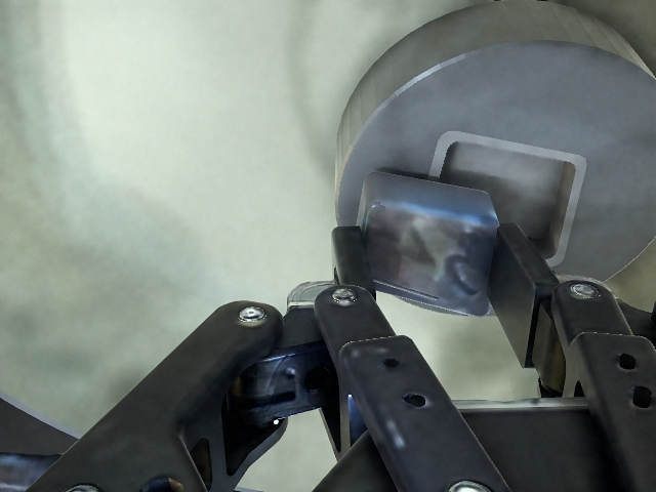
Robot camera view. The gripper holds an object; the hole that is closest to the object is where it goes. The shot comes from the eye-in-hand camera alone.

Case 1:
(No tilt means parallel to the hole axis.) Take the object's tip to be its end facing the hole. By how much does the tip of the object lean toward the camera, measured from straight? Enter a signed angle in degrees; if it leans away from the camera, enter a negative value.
-3°

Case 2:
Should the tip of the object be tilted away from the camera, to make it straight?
No

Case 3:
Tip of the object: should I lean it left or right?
Right.

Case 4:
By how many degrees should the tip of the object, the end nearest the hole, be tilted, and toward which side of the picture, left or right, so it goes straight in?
2° to the right
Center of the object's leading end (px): [425, 230]
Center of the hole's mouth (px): [505, 204]
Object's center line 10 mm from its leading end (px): [430, 252]
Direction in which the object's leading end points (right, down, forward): [0.01, -0.63, 0.78]
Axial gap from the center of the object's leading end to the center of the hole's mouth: 4.9 mm
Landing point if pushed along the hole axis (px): [424, 219]
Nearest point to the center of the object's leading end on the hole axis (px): [508, 215]
